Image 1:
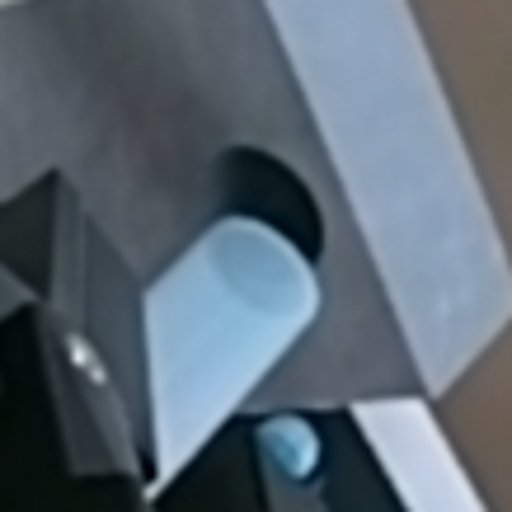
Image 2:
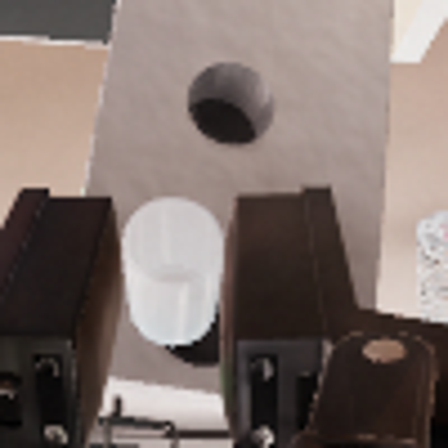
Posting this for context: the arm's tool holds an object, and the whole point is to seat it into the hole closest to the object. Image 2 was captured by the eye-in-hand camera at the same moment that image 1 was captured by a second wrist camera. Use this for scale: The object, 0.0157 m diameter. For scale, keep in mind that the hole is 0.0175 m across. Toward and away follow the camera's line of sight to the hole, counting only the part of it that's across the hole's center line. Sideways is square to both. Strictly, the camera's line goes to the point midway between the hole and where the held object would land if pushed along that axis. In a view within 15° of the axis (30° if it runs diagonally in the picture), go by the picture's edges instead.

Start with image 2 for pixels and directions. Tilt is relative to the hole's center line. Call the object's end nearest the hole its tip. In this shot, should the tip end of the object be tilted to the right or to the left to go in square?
It should be tilted to the left.
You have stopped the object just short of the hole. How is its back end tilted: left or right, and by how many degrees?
Left, 7°
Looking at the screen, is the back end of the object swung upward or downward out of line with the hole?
upward
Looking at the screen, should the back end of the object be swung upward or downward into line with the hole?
downward
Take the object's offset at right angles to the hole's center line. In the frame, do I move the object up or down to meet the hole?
down
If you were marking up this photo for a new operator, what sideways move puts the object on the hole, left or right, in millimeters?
Right, 6 mm
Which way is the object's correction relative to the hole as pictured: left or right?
Right
